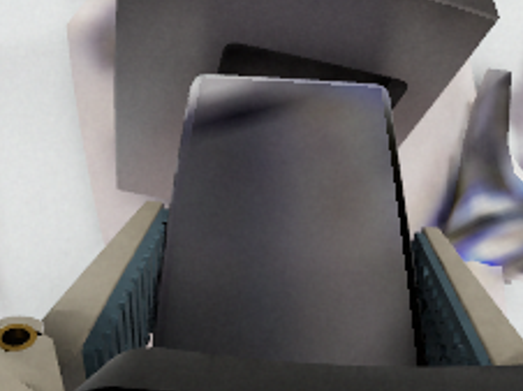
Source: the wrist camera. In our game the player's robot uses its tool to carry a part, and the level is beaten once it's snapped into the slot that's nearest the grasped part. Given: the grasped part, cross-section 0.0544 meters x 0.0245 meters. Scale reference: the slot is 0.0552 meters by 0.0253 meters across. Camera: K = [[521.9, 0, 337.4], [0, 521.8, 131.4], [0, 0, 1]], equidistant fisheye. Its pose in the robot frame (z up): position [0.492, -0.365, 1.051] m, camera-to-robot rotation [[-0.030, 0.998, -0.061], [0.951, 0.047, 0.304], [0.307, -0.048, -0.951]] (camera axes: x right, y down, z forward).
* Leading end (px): [288, 105]
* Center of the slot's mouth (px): [309, 89]
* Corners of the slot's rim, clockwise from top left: [225, 40], [412, 82], [378, 130], [211, 97]
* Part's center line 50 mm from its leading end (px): [287, 264]
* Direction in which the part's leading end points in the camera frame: [-0.05, -0.76, 0.64]
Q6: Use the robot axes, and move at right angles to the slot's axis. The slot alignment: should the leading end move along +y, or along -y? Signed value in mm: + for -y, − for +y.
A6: -5.8
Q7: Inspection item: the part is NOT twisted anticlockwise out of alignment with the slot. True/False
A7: False
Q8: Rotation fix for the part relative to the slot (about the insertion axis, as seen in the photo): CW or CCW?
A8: CW
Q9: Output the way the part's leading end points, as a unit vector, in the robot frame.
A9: [-0.80, 0.11, -0.59]
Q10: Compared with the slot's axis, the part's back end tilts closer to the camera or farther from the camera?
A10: Closer
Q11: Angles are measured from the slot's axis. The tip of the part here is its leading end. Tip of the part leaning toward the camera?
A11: No
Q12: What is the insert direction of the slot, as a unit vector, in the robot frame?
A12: [-0.85, 0.12, -0.52]
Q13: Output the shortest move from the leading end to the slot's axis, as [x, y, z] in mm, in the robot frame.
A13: [0.2, 5.8, 1.0]
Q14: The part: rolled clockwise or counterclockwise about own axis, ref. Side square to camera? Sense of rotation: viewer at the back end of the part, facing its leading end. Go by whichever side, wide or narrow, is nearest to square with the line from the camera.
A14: Clockwise
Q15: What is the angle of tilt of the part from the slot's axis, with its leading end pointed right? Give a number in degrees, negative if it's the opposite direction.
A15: -1
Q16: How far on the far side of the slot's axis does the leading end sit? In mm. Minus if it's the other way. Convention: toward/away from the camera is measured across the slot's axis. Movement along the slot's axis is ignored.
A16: -0.5
